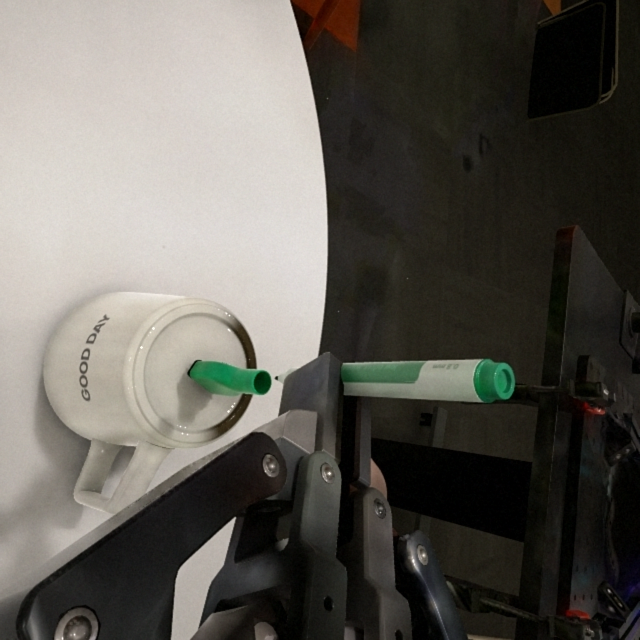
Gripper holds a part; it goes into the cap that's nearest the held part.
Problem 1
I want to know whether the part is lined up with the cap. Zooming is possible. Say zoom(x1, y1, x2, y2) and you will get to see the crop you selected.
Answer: zoom(190, 330, 290, 430)
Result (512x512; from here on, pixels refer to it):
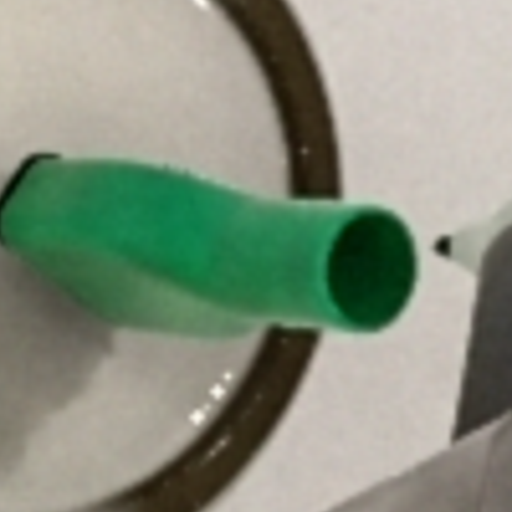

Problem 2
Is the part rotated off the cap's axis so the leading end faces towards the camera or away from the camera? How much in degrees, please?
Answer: Hard to tell from this view: probably between 11° towards and 20° away. A closer look or another angle would help.

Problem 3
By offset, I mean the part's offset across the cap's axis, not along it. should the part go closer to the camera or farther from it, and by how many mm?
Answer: farther from the camera, 6.4 mm
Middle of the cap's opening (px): (371, 269)
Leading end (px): (430, 246)
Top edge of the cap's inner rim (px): (376, 212)
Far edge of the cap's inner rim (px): (414, 272)
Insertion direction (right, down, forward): [-0.70, 0.04, 0.71]
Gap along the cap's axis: 15.3 mm
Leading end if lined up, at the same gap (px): (491, 279)
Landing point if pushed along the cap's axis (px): (311, 237)
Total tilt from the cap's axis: 8°
